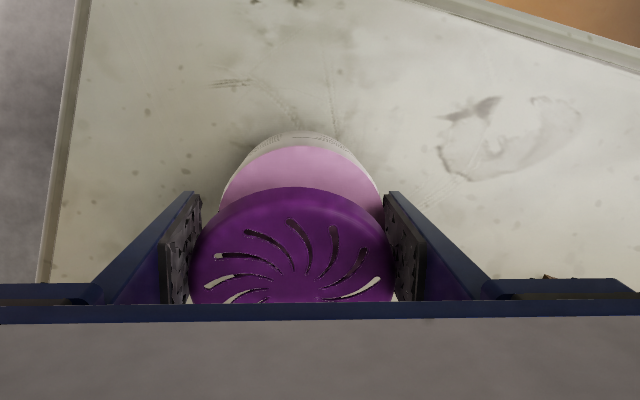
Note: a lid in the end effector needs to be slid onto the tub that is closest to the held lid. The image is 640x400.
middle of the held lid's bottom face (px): (293, 272)
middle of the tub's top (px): (301, 230)
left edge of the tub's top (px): (216, 230)
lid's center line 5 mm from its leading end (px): (293, 283)
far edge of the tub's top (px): (301, 307)
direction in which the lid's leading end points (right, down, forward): [-0.05, -0.54, 0.84]
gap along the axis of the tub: 15.1 mm
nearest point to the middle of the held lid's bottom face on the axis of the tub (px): (302, 245)
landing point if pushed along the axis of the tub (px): (293, 255)
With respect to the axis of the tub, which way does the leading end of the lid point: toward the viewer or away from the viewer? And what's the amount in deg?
17 degrees toward
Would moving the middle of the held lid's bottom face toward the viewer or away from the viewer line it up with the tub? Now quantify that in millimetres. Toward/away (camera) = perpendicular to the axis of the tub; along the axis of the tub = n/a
8.9 mm toward
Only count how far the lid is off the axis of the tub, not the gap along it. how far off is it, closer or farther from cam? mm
farther, 8.9 mm
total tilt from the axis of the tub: 18 degrees
